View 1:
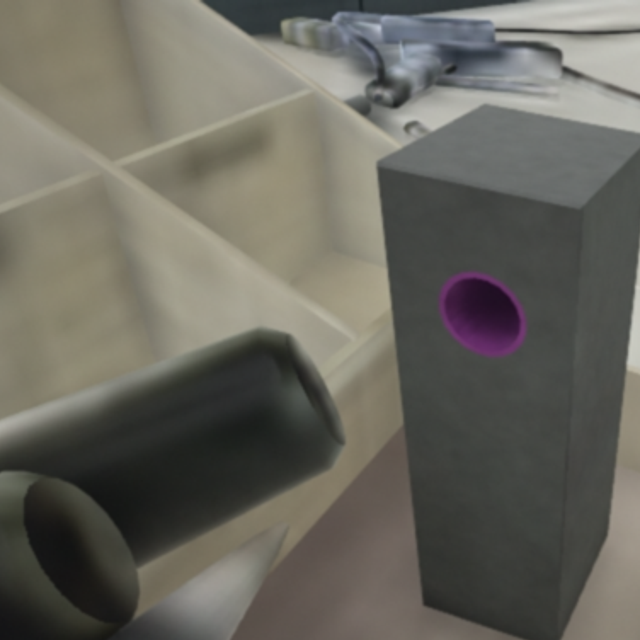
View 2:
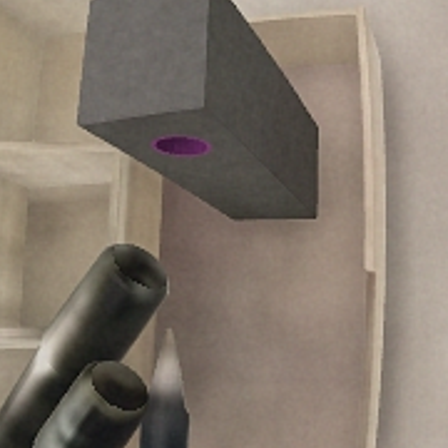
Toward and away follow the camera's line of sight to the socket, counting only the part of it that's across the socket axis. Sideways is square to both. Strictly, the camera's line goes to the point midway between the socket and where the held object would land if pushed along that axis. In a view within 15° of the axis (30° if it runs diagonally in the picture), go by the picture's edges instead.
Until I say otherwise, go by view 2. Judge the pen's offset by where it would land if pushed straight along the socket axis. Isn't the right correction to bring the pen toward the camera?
Yes
